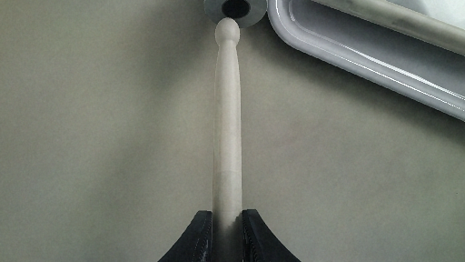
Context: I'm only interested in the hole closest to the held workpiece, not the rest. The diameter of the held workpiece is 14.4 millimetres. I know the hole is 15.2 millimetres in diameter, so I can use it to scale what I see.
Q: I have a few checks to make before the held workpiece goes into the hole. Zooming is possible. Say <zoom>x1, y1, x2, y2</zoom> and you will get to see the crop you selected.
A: <zoom>180, 0, 300, 120</zoom>
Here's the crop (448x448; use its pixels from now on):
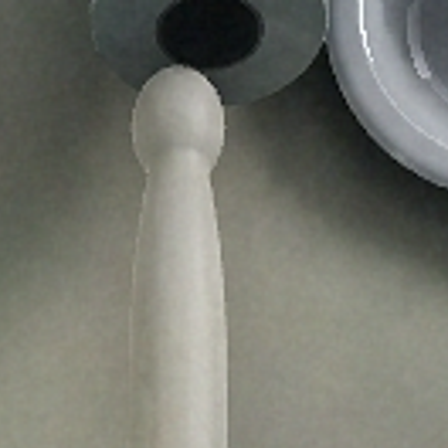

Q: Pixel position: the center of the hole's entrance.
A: [209, 32]

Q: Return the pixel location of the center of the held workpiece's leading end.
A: [178, 74]

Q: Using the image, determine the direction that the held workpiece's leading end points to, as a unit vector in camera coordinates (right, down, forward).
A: [0.00, -0.96, 0.27]

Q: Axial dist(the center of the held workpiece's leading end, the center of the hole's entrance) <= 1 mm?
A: no

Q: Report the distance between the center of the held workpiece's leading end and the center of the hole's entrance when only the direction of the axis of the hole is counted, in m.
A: 0.0031 m

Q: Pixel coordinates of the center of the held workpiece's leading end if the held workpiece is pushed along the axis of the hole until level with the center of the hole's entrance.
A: [178, 58]

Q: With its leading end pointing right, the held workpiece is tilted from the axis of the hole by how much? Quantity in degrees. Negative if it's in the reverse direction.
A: 0

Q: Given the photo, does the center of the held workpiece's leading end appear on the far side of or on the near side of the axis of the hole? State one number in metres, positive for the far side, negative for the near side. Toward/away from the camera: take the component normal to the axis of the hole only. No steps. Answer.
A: 0.0055
